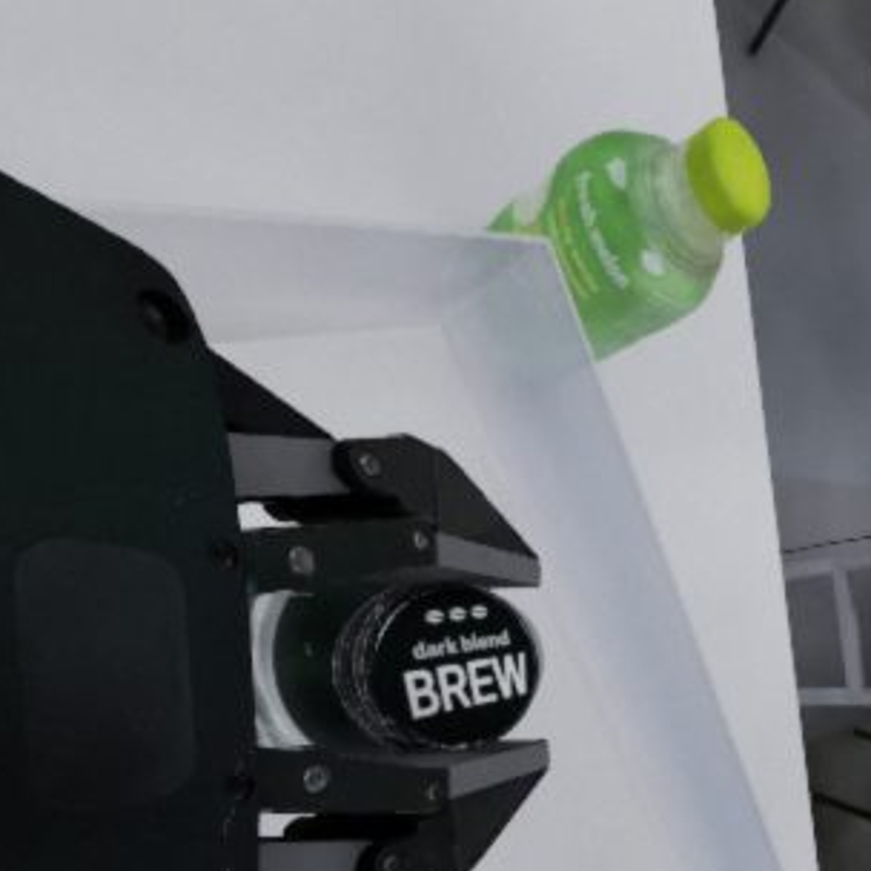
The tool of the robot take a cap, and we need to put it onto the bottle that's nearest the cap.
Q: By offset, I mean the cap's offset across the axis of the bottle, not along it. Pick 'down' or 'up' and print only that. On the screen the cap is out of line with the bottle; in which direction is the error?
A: down
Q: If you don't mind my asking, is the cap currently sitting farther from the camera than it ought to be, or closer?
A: closer
